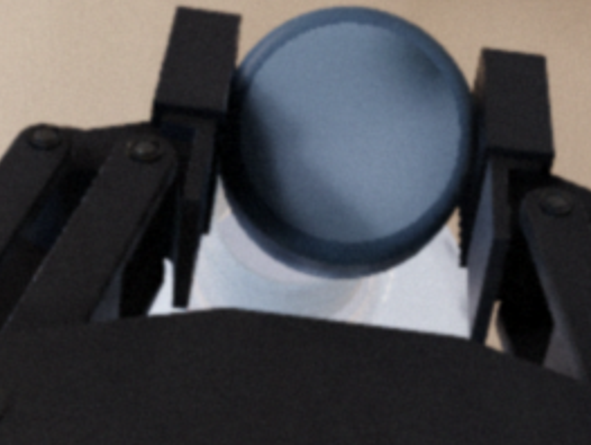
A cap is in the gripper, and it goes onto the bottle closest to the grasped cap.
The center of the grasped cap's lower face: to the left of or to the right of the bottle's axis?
Right
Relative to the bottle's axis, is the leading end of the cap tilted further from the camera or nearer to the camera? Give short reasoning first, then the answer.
If it were straight, the cap would be seen about 28° from end-on
It's seen about 9° from end-on
Its upper end leans 28 - 9 = 19° nearer to the camera, so its leading end points further from the camera
=> Further
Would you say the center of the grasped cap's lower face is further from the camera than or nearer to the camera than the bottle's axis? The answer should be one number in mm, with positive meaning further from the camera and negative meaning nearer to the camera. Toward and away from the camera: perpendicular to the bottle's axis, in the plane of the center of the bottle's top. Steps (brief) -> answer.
Leading end at (342, 154), bottle at (295, 207)
Gap along the axis ≈ 30.7 mm
Pushed straight on, it lands at (316, 253)
Its miss has a component of 40.2 px nearer to the camera
Scale that way ≈ 6.57 px/mm
Offset = 40.2 / 6.57 = 6.1 mm
=> -6.1
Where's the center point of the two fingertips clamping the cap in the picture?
(351, 95)
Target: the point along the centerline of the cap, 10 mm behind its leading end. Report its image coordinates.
(346, 141)
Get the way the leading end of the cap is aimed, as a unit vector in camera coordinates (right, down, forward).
[-0.09, 0.28, 0.96]
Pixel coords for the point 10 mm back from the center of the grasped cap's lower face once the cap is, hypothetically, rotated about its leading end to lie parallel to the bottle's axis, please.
(352, 116)
